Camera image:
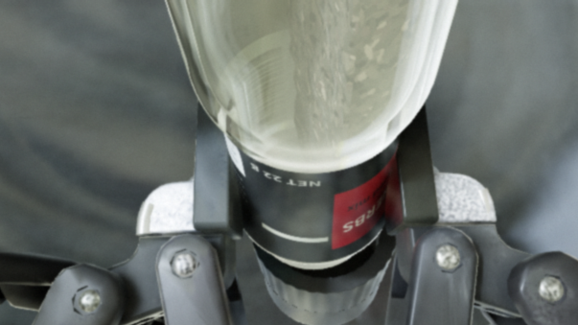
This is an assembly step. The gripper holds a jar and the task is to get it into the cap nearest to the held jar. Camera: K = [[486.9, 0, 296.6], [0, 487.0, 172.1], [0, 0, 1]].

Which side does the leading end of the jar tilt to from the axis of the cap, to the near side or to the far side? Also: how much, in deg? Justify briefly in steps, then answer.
Leading end at (312, 214)
50 mm back along its center line: (312, 95)
If it were straight, that would be at (313, 82)
The difference has a component of 13.0 px to the near side
At about 3.53 px/mm, that's 13.0 / 3.53 = 3.7 mm
Its back end leans asin(3.7 / 50) = 4° that way, so its leading end points to the far side
Final answer: 4° to the far side

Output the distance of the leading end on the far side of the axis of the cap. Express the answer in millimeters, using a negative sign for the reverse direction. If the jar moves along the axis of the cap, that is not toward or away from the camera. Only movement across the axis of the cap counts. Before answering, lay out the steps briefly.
Leading end at (312, 214), cap at (323, 223)
Gap along the axis ≈ 9.4 mm
Pushed straight in, it lands at (312, 230)
Its miss has a component of 7.1 px to the near side
Scale that way ≈ 2.9 px/mm
Offset = 7.1 / 2.9 = 2.4 mm
Final answer: -2.4
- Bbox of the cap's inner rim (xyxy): [260, 172, 387, 282]
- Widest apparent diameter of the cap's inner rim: 128 px
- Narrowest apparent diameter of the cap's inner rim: 110 px
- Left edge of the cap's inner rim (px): (259, 221)
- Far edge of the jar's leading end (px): (314, 165)
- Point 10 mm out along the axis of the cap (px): (324, 205)
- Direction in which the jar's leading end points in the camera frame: [0.03, 0.54, 0.84]
